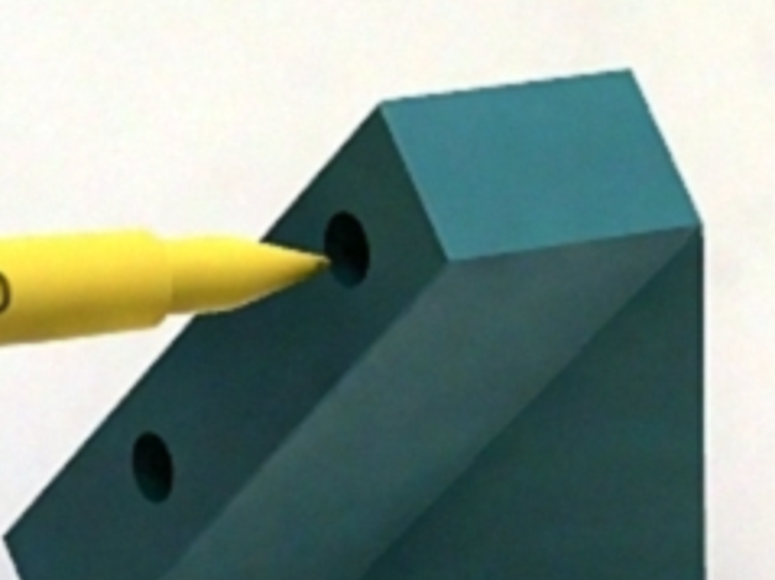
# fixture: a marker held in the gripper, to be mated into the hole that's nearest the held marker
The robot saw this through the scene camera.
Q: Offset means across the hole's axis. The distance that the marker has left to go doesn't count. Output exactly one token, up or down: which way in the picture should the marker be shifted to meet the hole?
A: up
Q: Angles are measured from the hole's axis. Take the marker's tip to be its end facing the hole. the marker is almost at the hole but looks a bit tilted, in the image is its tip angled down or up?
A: its tip is angled down.
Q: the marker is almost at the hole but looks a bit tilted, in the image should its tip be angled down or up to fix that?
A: its tip should be angled up.
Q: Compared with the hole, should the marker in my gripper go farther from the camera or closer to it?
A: It should go closer to the camera.
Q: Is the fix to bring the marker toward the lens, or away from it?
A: Toward the lens, 1 mm.
